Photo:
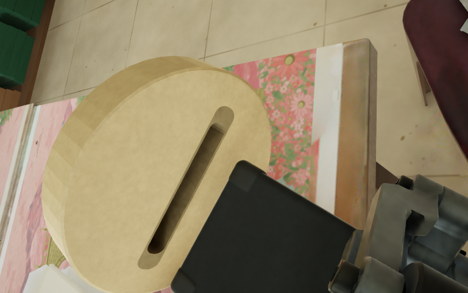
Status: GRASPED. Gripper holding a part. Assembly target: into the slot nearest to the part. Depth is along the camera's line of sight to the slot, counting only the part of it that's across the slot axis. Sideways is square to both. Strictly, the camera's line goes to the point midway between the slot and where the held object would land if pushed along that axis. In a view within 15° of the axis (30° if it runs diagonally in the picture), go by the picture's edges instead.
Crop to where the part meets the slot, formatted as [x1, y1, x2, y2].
[120, 13, 400, 293]
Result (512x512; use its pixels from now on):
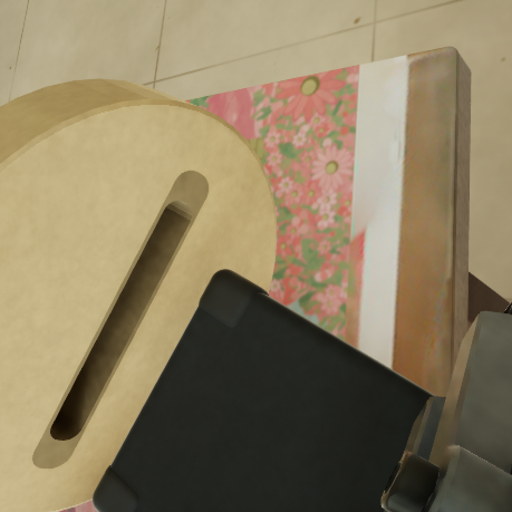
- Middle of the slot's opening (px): (121, 322)
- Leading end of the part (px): (157, 384)
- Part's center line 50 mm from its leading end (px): (280, 484)
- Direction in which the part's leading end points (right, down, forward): [-0.67, -0.38, 0.64]
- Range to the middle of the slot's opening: 22.6 cm
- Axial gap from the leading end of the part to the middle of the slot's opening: 19.7 mm
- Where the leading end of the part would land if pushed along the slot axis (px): (118, 352)
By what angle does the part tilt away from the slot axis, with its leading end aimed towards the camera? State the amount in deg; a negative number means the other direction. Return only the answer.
0
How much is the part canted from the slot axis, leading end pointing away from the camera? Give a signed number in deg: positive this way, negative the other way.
0
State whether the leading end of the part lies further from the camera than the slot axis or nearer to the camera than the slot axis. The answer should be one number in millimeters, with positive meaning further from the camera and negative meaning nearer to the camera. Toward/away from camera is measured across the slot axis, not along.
7.7
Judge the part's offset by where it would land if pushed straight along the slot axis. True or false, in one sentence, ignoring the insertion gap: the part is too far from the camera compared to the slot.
True, it is too far from the camera.
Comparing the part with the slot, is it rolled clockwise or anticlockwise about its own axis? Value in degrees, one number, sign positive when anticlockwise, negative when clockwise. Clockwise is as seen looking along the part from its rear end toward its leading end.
-1
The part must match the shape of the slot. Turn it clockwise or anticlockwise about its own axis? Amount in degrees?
Anticlockwise, 1°
